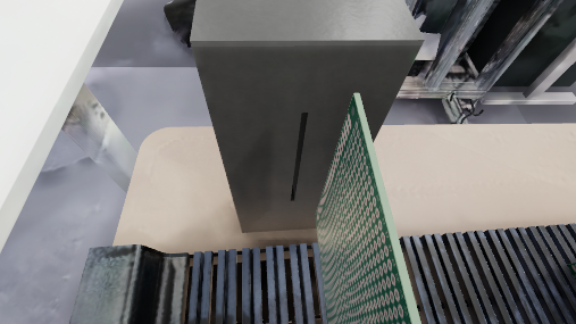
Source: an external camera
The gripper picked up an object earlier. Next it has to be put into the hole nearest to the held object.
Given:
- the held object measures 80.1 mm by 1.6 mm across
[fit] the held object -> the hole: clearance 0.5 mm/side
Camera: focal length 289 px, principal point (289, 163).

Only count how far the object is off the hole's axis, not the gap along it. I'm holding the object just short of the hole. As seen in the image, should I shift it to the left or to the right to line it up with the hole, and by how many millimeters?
To the left, 13.4 mm

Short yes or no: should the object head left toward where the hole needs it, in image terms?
Yes

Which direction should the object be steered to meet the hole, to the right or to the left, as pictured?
It should be steered to the left.

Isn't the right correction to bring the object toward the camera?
No
